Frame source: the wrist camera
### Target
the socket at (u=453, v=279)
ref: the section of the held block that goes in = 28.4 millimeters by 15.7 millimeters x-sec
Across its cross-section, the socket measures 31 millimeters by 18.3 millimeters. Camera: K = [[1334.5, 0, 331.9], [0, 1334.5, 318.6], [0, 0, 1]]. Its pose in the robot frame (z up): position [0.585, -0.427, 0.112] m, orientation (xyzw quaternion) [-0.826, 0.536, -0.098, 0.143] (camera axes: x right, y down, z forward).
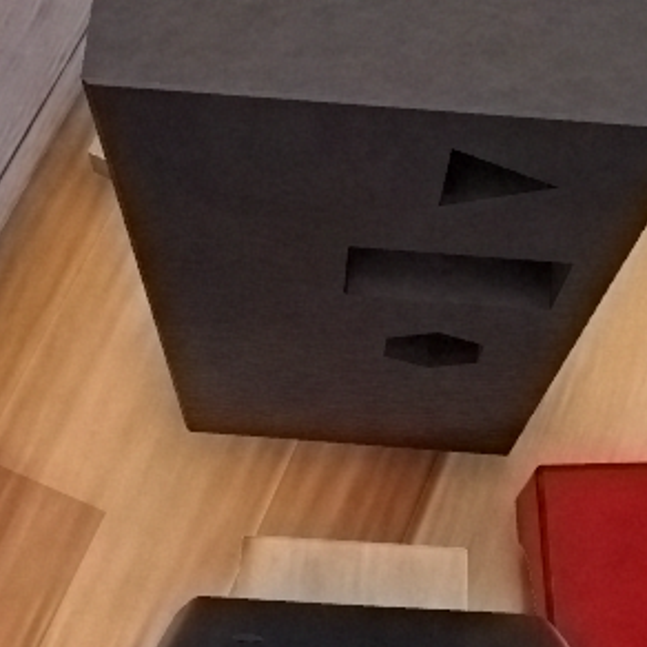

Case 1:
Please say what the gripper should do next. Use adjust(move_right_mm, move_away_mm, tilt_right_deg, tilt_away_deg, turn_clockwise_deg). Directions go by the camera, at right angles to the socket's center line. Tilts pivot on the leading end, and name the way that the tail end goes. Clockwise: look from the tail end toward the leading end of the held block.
adjust(11.7, 3.7, -1, 17, 1)
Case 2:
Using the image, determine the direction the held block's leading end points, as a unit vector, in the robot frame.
[0.90, 0.33, -0.29]
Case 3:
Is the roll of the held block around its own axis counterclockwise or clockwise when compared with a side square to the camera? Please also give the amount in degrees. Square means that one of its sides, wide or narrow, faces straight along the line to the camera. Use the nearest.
1 degree clockwise
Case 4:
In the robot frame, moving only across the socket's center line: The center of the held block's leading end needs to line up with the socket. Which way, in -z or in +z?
-z
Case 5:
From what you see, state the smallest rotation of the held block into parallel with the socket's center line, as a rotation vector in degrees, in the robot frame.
[6, -16, 0]
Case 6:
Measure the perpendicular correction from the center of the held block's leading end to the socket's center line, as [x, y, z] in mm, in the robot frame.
[4.0, -11.1, -3.2]
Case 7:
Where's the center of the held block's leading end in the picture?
(352, 563)
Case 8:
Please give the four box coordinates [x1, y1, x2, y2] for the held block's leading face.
[242, 528, 466, 595]
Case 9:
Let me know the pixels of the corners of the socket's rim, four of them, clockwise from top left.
(348, 246), (574, 263), (550, 309), (343, 294)
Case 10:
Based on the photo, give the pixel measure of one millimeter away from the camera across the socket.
2.6
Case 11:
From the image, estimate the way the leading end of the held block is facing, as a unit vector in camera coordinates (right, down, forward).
[0.06, -0.80, 0.60]
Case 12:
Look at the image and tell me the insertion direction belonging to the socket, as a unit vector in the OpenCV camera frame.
[0.07, -0.94, 0.34]
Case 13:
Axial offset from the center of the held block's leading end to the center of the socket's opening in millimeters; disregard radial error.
42.0 mm
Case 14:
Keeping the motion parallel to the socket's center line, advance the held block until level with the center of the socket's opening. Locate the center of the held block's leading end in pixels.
(372, 265)
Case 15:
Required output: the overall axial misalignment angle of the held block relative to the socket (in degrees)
17
